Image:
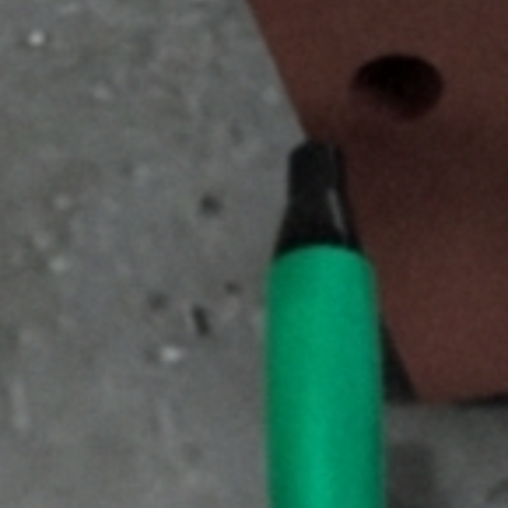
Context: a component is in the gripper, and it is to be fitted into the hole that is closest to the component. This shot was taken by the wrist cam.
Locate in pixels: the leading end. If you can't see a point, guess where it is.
(315, 154)

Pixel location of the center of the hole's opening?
(395, 89)

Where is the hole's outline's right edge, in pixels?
(444, 86)

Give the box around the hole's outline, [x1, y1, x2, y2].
[348, 54, 443, 122]

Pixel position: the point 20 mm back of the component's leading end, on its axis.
(320, 298)

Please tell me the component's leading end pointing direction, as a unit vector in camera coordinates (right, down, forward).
[0.00, -0.83, 0.56]

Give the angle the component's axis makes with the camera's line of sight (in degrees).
48

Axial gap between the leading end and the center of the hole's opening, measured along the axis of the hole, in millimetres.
5.4 mm

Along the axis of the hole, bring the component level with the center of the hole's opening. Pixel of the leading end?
(315, 120)

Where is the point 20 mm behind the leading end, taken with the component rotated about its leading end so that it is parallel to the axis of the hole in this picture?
(318, 296)

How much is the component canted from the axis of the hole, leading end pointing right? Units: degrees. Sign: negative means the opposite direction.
-1

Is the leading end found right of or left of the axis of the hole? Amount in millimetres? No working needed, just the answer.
9.2 mm left

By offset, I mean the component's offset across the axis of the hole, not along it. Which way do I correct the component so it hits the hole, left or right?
right

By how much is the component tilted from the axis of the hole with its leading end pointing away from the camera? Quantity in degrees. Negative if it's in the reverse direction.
-1

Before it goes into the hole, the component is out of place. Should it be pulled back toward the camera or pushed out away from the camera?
Pulled back
